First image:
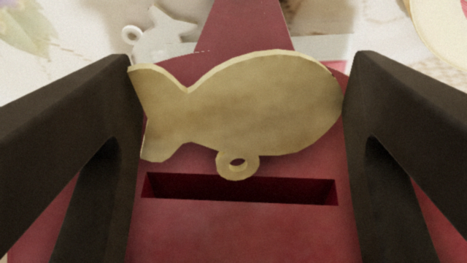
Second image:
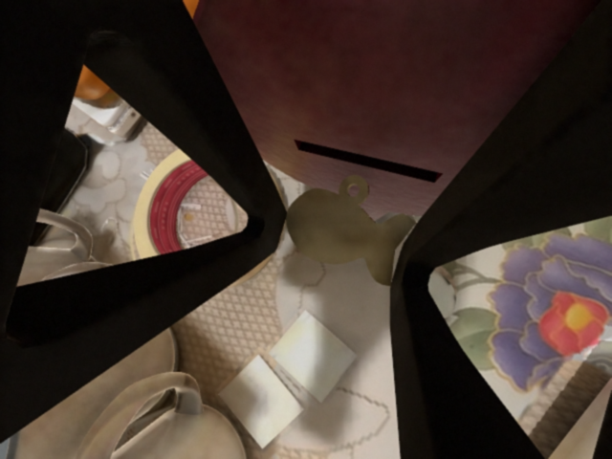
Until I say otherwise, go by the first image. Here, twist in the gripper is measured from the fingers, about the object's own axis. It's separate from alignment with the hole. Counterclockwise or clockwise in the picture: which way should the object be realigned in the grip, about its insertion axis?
clockwise
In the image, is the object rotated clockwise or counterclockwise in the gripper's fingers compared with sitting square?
counterclockwise
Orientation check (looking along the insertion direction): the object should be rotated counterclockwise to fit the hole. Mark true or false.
False
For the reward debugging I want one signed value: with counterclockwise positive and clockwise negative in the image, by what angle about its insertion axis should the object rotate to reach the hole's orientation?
-11°
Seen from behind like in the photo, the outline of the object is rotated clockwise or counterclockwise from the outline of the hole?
counterclockwise
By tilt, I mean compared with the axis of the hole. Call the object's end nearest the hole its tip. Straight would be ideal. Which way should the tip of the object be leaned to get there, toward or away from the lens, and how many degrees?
Away from the lens, 14°
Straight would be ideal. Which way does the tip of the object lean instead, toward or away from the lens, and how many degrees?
Toward the lens, 14°
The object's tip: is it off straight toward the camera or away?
Toward, by 14°.
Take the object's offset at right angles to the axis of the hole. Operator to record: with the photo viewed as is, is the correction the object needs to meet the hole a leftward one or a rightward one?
Rightward
